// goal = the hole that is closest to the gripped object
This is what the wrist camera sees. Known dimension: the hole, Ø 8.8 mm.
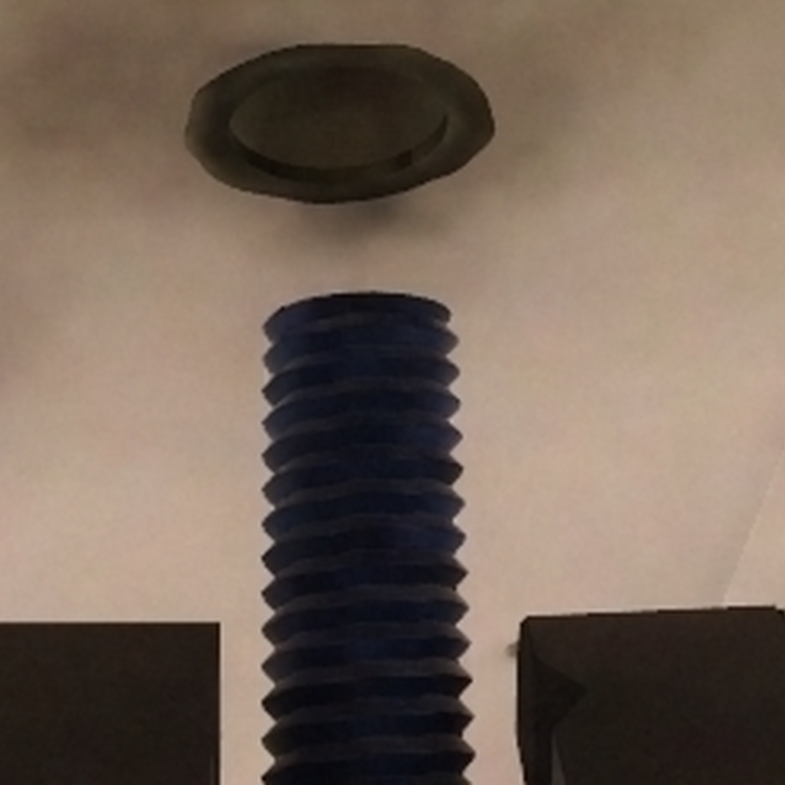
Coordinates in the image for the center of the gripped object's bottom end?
(360, 319)
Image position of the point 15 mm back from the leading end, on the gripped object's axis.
(370, 717)
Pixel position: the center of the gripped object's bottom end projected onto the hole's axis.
(344, 217)
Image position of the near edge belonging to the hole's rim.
(334, 66)
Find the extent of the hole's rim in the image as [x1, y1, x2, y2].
[228, 67, 446, 182]
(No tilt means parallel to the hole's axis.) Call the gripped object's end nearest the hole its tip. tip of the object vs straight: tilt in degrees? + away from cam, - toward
-11°
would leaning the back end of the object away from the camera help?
no
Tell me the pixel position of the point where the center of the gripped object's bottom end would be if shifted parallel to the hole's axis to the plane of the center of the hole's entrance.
(354, 232)
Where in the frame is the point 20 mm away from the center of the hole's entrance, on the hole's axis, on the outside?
(370, 643)
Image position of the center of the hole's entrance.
(338, 127)
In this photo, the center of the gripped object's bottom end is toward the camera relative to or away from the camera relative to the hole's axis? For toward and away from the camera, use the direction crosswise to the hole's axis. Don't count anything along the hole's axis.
away
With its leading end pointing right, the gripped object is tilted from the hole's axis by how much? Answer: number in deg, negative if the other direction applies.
+2
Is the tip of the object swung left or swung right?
It's swung right.
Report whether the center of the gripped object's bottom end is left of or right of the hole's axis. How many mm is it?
right, 0.4 mm
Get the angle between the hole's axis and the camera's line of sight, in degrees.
59 deg
